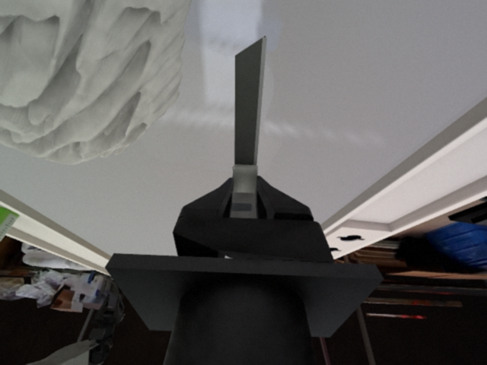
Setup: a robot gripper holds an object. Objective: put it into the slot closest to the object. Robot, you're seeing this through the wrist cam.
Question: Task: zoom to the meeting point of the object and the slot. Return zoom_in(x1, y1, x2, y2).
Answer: zoom_in(150, 70, 320, 240)
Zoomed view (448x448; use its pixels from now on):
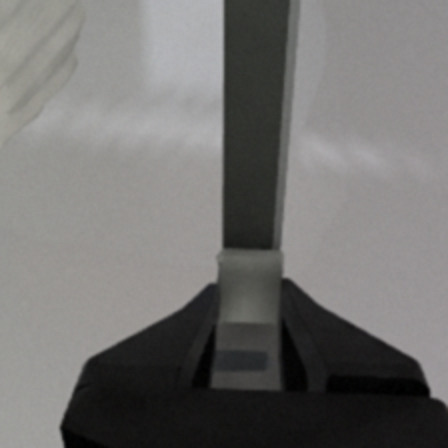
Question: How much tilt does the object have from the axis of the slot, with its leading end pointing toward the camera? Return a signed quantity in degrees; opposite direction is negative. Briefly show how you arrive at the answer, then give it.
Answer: Leading end at x=248, y=321
50 mm back along its center line: x=254, y=186
If it were straight, that would be at x=255, y=222
The difference has a component of 44.4 px away from the camera
At about 2.55 px/mm, that's 44.4 / 2.55 = 17.4 mm
Its back end leans asin(17.4 / 50) = 20° that way, so its leading end points toward the camera
=> 20
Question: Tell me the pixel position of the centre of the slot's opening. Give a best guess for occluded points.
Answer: x=240, y=361
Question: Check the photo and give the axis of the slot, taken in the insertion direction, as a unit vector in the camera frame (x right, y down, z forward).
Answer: [-0.03, 0.57, 0.82]
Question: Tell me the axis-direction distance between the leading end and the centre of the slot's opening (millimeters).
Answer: 29.6 mm
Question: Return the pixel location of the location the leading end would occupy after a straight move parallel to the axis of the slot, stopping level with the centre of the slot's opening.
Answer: x=246, y=361
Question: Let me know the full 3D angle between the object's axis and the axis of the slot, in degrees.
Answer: 20 degrees
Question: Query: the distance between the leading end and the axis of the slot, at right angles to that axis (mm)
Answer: 2.5 mm
